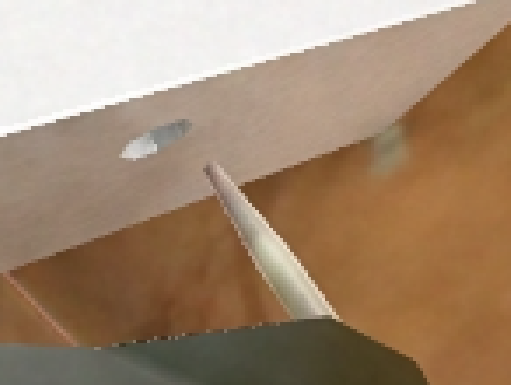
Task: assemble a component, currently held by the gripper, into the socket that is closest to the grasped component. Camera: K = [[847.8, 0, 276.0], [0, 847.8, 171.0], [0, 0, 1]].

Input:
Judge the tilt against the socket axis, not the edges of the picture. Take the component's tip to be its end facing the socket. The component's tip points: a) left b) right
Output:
a
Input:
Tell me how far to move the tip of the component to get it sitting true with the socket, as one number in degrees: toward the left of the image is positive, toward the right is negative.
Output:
-8°
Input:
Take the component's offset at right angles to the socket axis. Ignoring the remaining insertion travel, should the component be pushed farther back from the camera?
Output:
No.
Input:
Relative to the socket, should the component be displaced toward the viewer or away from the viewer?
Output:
Toward the viewer
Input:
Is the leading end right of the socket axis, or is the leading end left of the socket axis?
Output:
Right
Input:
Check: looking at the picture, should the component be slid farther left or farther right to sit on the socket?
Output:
Farther left
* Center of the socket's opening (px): (157, 139)
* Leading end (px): (207, 163)
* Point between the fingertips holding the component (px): (286, 350)
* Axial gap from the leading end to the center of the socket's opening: 4.3 mm
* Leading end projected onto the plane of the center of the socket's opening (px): (192, 133)
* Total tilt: 11°
